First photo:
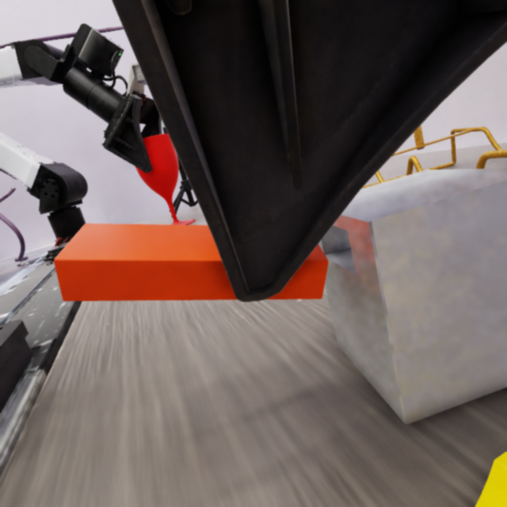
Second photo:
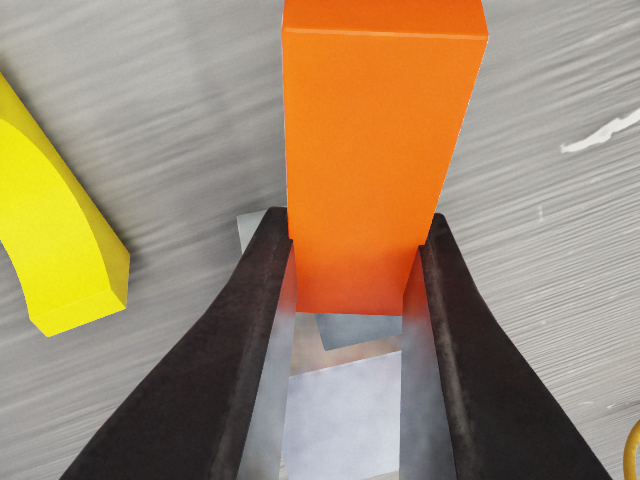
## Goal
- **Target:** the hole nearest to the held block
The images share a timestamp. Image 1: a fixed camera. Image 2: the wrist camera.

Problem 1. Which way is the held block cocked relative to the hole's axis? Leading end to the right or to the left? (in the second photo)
Left
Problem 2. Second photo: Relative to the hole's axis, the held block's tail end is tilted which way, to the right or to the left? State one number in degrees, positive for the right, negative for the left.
7
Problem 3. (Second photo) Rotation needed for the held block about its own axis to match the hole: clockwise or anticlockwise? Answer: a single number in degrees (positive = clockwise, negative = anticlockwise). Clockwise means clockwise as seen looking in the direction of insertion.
-14
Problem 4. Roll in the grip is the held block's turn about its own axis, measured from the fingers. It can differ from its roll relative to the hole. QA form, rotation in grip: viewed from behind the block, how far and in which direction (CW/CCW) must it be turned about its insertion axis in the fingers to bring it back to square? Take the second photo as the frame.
3° CW
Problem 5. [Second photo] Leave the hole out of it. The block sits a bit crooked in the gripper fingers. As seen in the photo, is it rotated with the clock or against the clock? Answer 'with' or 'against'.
against
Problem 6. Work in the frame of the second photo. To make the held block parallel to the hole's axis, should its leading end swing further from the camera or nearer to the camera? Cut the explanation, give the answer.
Nearer
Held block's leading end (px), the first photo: (315, 260)
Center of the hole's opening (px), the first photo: (334, 244)
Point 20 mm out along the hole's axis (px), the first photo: (280, 261)
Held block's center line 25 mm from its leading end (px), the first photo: (240, 260)
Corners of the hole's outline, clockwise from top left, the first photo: (316, 219), (347, 230), (356, 275), (324, 255)
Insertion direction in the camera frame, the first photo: [0.95, -0.29, 0.10]
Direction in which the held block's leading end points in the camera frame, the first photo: [0.99, 0.01, 0.11]
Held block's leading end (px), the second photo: (346, 289)
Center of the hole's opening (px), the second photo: (371, 316)
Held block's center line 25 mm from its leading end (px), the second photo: (354, 228)
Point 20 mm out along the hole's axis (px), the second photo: (367, 256)
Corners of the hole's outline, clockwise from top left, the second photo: (312, 307), (414, 284), (434, 326), (324, 351)
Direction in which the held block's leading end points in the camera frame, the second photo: [-0.02, 0.56, 0.83]
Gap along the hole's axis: 9.6 mm
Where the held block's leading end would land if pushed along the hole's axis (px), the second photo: (349, 316)
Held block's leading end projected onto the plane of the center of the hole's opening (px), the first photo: (341, 252)
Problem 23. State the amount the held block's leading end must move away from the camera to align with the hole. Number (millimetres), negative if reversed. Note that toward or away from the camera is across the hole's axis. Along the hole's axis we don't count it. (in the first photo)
4.5
